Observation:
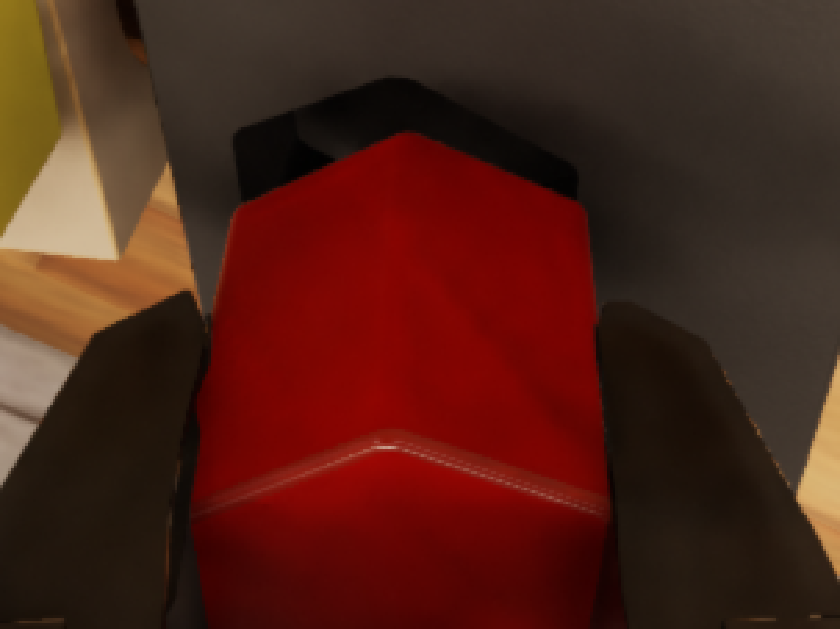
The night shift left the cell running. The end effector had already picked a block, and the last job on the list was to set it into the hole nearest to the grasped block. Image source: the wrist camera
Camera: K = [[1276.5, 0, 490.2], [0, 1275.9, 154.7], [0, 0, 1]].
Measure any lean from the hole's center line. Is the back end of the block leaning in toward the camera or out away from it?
toward

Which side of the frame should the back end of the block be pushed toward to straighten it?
Left

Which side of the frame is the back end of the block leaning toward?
Right

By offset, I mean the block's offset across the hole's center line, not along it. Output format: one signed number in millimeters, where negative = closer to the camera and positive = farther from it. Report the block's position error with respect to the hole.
-1.2

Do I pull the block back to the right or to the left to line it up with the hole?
left

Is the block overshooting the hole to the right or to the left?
right

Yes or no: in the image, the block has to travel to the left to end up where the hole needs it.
Yes
